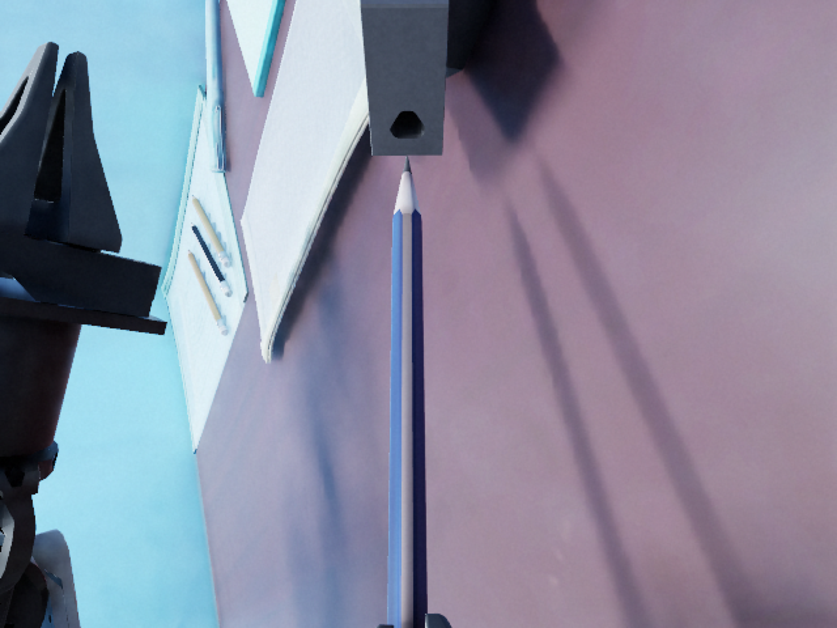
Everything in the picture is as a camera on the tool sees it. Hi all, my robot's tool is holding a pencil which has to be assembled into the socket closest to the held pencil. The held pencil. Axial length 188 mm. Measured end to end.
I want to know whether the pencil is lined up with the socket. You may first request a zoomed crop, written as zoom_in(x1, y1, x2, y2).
zoom_in(310, 100, 500, 290)
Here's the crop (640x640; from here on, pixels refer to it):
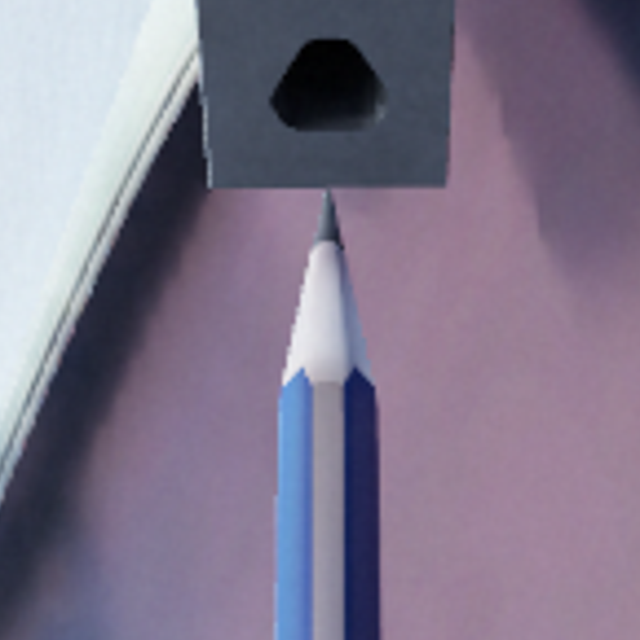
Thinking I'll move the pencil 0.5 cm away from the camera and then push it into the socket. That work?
Not yet. That move goes the wrong way. Tilt the pencil's tail end 8 deg towards the camera, pivoting on its leading end. Shift the pencil 0.5 cm towards the camera. Then push it straight in.
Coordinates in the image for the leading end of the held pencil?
[328, 191]
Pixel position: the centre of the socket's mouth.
[330, 90]
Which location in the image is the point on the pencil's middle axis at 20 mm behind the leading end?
[328, 405]
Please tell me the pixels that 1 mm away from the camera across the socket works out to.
10.7
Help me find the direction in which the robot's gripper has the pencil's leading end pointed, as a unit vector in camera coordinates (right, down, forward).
[-0.01, -0.89, 0.45]
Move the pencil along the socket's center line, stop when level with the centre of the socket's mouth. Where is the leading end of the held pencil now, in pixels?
[328, 139]
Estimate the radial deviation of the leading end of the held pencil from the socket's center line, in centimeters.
0.5
